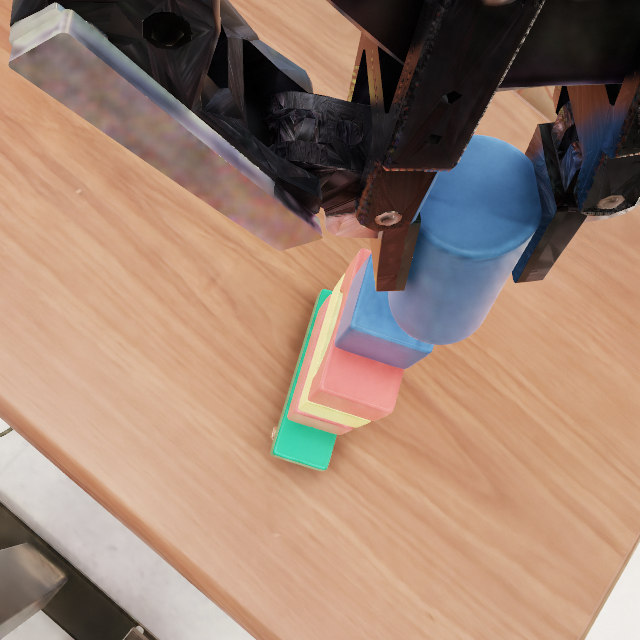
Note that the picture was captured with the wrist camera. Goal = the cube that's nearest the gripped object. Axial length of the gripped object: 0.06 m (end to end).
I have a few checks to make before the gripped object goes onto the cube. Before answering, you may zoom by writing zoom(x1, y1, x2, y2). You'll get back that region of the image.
zoom(250, 110, 640, 500)
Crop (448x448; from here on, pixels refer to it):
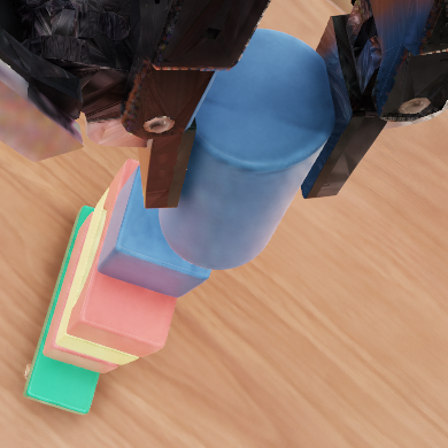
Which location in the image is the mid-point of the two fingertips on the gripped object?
[234, 163]
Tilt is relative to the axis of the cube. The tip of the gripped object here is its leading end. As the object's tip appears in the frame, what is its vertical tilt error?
Tip tilted down
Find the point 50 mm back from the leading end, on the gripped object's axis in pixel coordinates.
[250, 123]
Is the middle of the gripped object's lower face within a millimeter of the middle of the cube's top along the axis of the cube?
No
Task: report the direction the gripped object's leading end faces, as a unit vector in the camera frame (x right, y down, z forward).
[0.03, 0.33, 0.94]
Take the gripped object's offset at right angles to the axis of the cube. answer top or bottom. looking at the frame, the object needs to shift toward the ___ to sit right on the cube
top
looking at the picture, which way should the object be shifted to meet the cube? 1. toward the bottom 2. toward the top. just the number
2
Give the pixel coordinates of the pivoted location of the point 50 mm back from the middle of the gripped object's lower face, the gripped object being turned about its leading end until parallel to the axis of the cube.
[303, 142]
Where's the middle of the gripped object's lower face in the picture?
[216, 215]
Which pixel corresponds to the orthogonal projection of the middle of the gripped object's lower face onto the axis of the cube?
[206, 189]
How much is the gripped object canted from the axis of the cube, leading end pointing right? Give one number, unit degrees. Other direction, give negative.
12
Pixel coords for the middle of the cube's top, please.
[175, 219]
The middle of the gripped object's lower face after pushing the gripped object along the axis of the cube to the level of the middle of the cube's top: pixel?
[184, 242]
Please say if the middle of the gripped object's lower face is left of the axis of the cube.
No
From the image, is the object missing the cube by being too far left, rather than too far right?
No
